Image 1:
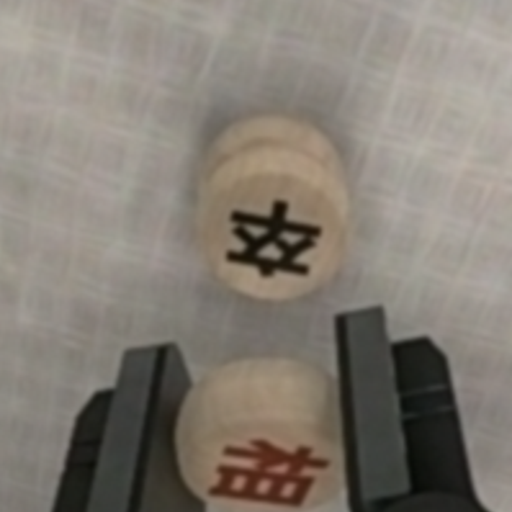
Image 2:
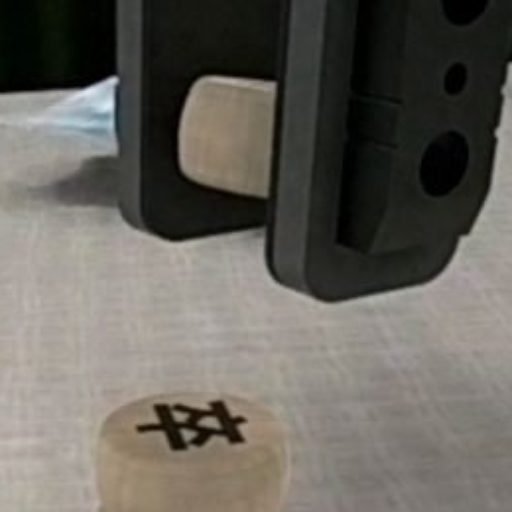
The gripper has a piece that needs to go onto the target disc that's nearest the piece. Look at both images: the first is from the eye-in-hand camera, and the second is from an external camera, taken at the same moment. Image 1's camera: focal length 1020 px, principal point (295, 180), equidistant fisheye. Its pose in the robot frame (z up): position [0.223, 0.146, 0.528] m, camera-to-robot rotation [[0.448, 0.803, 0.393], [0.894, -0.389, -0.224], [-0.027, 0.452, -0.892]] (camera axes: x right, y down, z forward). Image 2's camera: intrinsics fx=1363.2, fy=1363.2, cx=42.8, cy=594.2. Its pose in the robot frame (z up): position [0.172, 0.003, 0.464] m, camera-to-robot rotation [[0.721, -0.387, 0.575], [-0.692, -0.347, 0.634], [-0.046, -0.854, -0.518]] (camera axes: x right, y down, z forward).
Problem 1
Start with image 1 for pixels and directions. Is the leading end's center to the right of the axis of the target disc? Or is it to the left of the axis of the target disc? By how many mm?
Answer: 1 mm right
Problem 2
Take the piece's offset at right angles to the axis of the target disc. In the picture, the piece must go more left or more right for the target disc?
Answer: More left
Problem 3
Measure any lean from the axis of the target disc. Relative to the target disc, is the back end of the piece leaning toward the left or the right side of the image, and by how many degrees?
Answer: Toward the right side, 5 degrees
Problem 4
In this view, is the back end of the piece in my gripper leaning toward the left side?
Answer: No
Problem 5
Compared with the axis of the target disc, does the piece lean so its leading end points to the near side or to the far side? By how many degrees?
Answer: 11° to the near side
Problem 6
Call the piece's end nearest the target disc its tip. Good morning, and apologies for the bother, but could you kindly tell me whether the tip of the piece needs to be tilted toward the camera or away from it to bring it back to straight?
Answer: Away
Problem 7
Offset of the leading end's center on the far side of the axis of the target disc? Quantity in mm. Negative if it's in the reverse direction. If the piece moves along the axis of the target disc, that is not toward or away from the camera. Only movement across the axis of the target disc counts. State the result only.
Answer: 11
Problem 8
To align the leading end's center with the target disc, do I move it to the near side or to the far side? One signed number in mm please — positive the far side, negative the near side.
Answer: -11
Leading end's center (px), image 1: (267, 408)
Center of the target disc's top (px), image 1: (272, 239)
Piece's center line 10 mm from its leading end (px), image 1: (269, 467)
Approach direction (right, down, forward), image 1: [0.03, -0.45, 0.89]
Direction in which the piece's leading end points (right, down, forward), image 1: [-0.04, -0.62, 0.79]
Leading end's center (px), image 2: (279, 188)
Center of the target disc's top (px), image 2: (191, 424)
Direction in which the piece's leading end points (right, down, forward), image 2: [-0.12, 0.91, 0.40]
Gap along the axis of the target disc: 28 mm
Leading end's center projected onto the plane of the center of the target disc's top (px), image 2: (269, 409)
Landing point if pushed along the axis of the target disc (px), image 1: (276, 298)
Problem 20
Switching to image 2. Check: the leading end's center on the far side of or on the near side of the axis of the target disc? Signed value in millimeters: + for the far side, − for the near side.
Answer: 5
